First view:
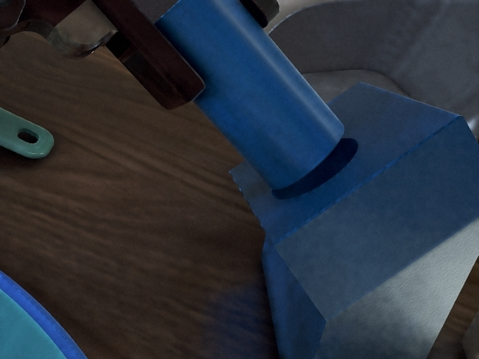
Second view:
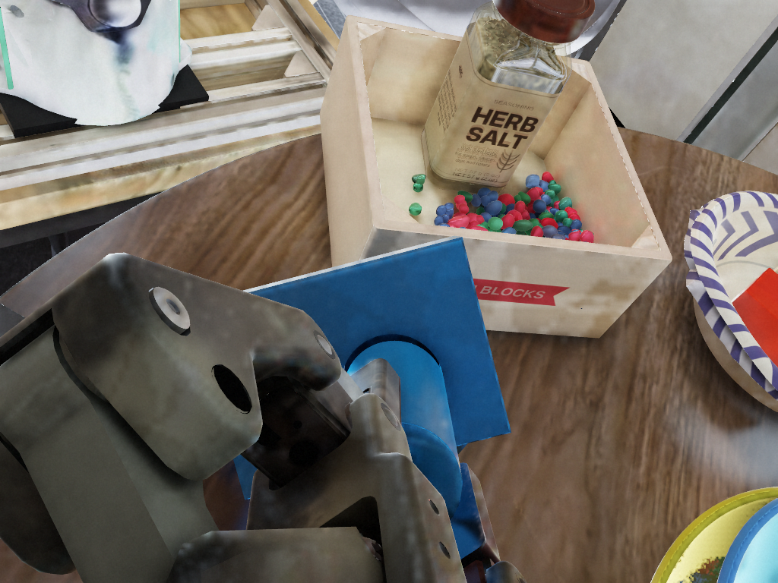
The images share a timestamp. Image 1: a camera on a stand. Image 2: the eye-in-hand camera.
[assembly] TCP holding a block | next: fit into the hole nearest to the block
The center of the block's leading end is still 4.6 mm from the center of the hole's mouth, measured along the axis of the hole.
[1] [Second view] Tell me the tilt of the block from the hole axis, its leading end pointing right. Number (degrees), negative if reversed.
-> +1
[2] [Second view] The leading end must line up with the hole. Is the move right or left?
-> left
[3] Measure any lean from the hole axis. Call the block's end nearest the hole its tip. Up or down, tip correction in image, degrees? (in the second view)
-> Down 8°
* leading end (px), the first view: (306, 156)
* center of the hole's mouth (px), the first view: (313, 168)
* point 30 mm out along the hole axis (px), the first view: (261, 87)
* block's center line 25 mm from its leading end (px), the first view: (253, 95)
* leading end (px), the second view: (394, 388)
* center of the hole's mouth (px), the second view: (392, 385)
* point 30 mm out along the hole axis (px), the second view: (392, 410)
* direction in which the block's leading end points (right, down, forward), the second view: [0.01, -0.22, 0.97]
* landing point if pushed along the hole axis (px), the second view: (394, 384)
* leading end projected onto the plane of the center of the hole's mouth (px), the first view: (314, 168)
